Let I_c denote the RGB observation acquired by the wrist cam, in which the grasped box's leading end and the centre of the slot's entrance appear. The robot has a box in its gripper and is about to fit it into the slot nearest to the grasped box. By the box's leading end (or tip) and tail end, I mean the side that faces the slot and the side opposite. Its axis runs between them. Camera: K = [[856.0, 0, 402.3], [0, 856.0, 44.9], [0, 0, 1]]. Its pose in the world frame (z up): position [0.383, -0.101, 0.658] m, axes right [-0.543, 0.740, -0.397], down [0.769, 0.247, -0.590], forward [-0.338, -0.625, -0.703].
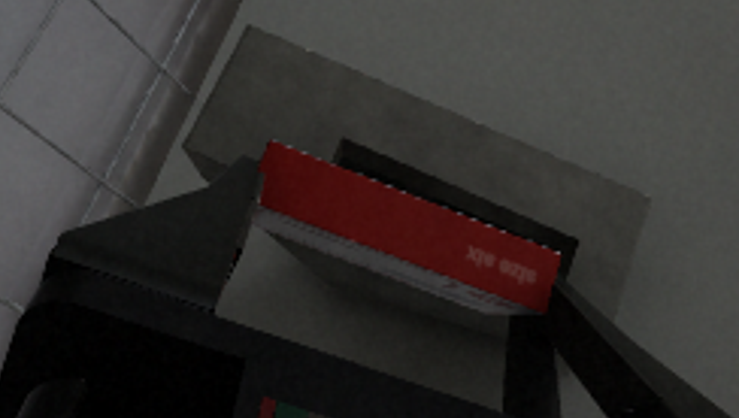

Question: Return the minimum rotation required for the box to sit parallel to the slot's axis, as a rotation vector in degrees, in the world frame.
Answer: [10, 2, -1]
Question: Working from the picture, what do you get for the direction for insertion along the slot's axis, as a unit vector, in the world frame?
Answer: [0.00, -0.55, -0.83]
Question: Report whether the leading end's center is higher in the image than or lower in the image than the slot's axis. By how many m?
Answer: lower, 0.0084 m
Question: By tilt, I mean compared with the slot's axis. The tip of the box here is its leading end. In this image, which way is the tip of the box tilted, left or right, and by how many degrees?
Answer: Left, 10 degrees
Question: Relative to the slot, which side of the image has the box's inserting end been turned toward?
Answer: Left
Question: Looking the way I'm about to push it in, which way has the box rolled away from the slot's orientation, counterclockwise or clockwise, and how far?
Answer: Counterclockwise, 4°.
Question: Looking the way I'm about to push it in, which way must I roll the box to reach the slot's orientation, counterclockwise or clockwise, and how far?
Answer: Clockwise, 4°.
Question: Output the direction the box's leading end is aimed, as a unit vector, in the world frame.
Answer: [0.04, -0.69, -0.72]
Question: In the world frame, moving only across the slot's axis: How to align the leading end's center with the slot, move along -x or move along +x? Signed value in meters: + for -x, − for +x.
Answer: 0.0180
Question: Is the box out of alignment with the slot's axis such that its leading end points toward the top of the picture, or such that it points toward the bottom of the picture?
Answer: up
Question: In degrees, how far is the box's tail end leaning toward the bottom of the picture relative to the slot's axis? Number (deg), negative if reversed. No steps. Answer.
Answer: 4
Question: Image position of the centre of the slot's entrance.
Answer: (449, 212)
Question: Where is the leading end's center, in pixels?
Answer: (371, 241)
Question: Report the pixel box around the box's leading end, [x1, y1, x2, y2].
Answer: [233, 166, 501, 314]
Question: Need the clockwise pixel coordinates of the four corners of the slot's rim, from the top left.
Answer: (342, 136), (579, 240), (562, 291), (319, 184)
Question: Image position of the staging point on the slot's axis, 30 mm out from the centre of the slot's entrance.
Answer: (467, 188)
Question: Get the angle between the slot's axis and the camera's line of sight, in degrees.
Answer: 12 degrees
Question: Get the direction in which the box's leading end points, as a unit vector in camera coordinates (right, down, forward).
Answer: [-0.25, 0.28, 0.93]
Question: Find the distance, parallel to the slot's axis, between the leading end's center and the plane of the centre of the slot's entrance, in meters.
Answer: Hard to tell from nearly end-on: about 0.0000 to 0.0110 m. A look from the side would settle it.
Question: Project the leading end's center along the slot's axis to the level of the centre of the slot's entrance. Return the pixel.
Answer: (370, 245)
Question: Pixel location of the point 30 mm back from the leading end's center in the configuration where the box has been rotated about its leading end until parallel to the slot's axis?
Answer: (377, 220)
